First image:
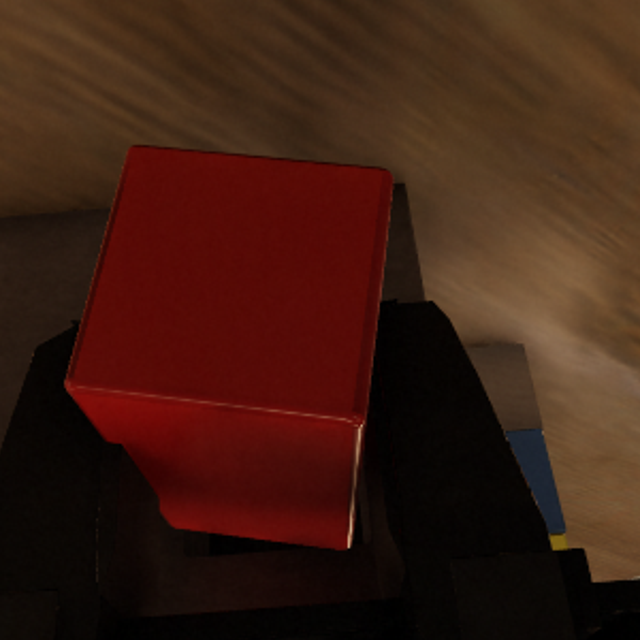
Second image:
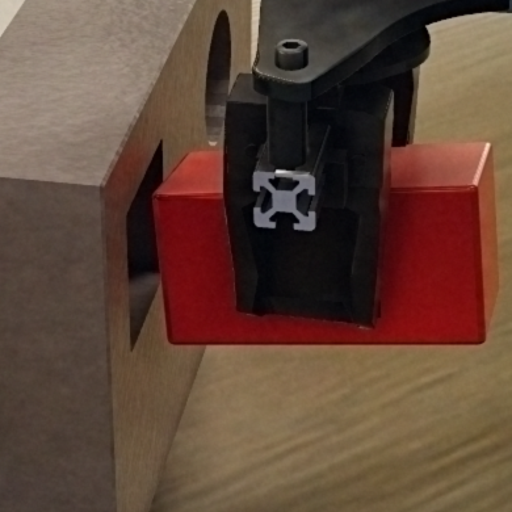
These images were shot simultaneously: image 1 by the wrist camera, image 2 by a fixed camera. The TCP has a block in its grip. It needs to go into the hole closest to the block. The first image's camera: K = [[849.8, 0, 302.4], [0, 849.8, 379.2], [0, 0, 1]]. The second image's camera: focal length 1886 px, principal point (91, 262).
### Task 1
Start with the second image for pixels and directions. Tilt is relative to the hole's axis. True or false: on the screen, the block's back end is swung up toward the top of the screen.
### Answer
True
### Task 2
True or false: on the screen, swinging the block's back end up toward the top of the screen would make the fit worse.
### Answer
True
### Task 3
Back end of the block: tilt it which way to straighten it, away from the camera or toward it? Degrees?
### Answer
Away from the camera, 4.6°
